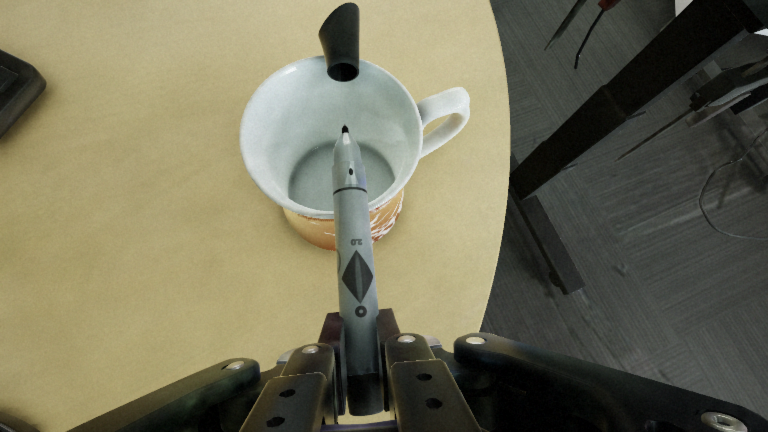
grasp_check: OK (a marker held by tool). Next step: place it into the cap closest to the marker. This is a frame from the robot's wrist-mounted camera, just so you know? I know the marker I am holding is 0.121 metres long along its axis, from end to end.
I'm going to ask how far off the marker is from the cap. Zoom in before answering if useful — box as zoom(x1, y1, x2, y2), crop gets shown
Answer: zoom(250, 20, 430, 200)
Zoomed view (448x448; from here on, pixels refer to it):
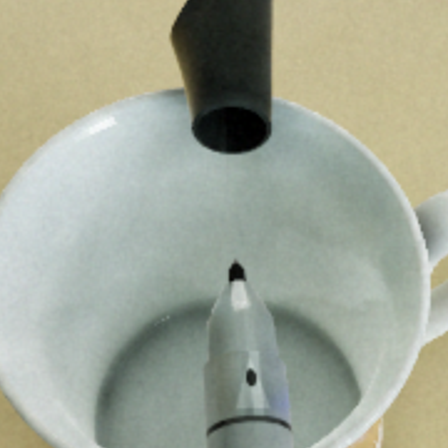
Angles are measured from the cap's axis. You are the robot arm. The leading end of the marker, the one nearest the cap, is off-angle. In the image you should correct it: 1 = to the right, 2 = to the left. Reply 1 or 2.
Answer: 1
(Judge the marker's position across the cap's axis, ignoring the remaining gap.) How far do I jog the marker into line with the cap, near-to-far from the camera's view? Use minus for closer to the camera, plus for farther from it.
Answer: +2.6 mm
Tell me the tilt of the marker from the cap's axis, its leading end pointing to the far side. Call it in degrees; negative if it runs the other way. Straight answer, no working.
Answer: +5
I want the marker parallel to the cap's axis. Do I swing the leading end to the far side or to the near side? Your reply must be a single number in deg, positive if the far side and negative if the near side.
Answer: -5
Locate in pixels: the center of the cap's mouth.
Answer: [232, 130]
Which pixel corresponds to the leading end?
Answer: [235, 258]
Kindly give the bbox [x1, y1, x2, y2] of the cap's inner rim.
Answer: [197, 106, 266, 151]
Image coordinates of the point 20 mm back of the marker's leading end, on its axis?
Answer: [242, 350]
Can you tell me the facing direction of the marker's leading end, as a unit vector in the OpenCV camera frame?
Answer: [-0.10, -0.94, 0.34]
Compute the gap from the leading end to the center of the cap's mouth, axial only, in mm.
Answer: 30.5
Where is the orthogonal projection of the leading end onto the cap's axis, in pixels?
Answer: [234, 265]
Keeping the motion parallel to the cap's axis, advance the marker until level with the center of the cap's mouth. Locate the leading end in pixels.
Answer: [232, 121]
